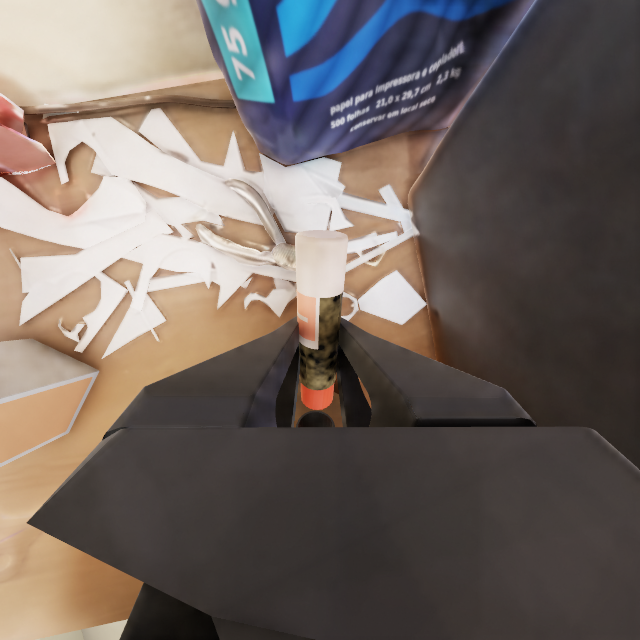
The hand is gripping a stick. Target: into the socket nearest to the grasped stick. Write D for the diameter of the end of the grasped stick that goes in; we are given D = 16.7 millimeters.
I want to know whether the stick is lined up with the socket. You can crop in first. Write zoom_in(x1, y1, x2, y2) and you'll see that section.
zoom_in(150, 240, 380, 470)
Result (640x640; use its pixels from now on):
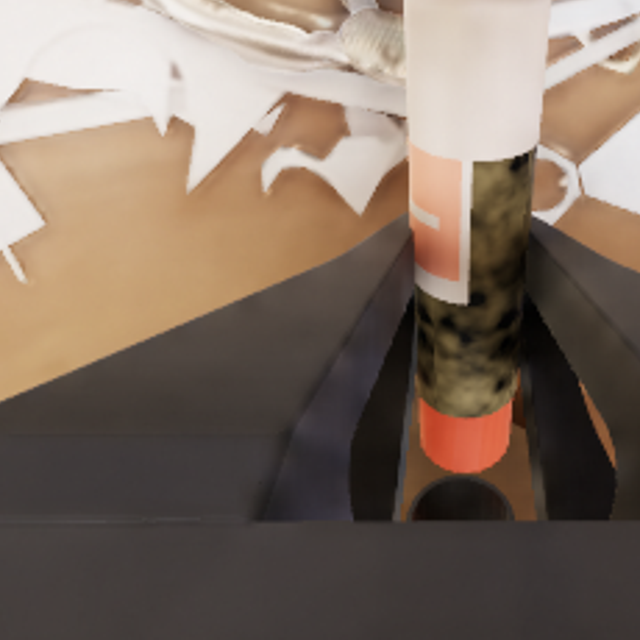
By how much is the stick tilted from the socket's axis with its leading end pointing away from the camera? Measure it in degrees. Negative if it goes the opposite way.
0
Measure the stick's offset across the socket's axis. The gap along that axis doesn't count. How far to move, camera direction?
2.3 mm toward the camera.
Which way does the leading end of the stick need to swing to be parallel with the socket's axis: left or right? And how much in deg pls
0 degrees
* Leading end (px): (464, 438)
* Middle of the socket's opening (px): (460, 521)
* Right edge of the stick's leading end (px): (509, 439)
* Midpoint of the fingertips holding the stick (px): (468, 245)
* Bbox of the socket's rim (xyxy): [411, 478, 509, 570]
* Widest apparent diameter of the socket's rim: 99 px
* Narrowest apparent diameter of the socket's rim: 91 px
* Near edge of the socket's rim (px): (459, 570)
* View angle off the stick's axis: 40 degrees
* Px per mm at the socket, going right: 4.9
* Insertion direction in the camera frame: [-0.03, 0.86, 0.51]
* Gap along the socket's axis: 22.5 mm
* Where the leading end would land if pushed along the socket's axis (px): (462, 511)
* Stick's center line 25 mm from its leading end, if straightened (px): (467, 337)
